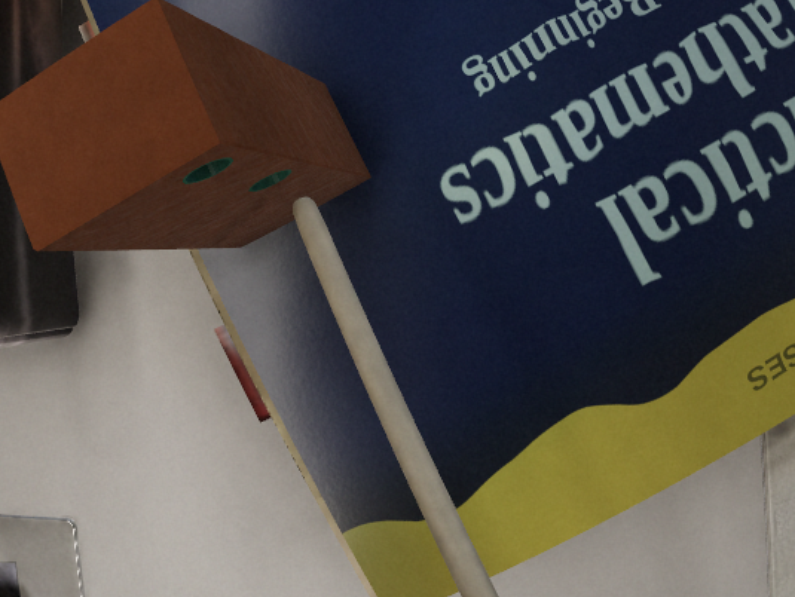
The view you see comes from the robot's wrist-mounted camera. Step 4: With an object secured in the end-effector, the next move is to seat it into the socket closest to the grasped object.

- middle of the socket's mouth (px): [270, 180]
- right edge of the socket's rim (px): [289, 171]
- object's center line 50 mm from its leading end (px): [416, 464]
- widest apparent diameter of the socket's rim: 42 px
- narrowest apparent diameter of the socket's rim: 9 px
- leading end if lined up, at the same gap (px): [284, 210]
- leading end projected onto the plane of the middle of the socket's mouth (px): [287, 172]
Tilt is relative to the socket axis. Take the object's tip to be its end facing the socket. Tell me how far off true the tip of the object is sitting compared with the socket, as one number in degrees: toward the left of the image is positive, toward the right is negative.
-3°
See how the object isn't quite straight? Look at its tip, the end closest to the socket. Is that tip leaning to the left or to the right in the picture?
Right
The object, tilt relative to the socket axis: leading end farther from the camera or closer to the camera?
farther
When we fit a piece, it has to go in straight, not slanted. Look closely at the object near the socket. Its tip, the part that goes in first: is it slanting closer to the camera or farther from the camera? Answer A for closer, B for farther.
B
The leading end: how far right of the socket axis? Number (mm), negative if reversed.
3.4
